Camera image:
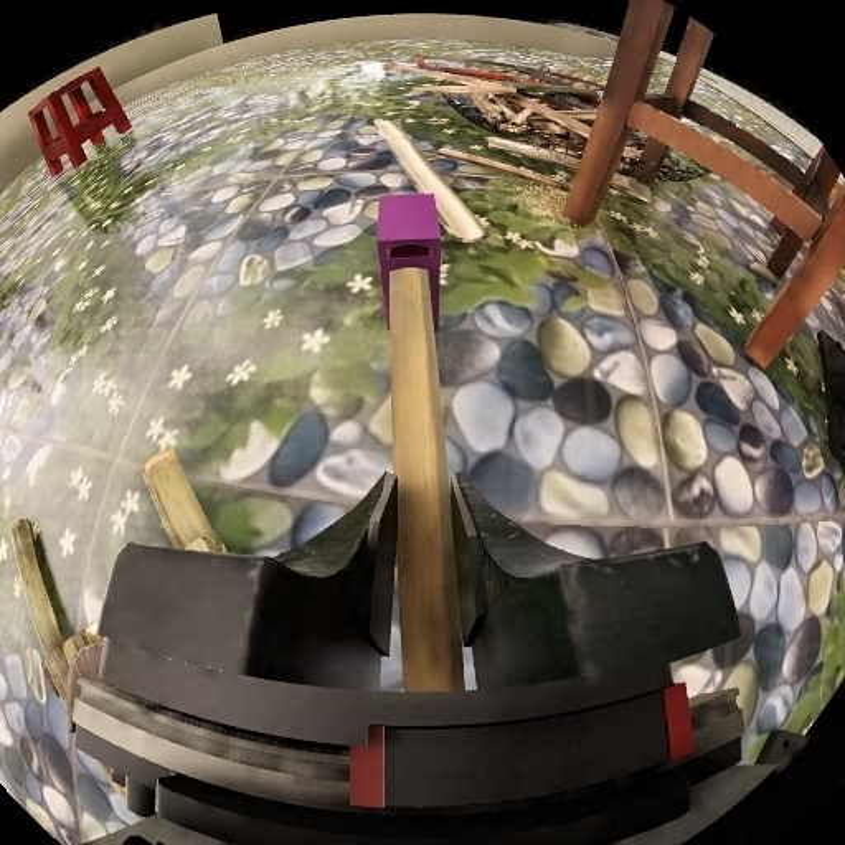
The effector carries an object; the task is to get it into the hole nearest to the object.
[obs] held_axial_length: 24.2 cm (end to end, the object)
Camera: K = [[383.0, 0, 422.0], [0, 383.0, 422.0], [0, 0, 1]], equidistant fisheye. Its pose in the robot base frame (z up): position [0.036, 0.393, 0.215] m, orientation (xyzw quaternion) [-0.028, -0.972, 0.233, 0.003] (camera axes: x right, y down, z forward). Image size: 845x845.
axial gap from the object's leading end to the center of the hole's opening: 15.7 mm
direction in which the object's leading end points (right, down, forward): [-0.06, -0.89, 0.46]
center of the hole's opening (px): (409, 250)

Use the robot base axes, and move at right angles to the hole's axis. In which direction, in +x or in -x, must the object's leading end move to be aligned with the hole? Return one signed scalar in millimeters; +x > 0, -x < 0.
-1.0
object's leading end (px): (408, 272)

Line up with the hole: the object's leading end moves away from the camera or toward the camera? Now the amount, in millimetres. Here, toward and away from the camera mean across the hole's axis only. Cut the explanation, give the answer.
3.8 mm toward

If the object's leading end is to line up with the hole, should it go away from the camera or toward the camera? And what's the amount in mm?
3.8 mm toward

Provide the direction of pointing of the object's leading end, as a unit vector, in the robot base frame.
[0.00, -1.00, 0.00]

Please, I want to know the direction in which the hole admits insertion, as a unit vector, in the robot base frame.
[0.00, -1.00, 0.00]
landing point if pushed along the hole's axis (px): (407, 255)

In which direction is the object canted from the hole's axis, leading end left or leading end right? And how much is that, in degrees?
0°
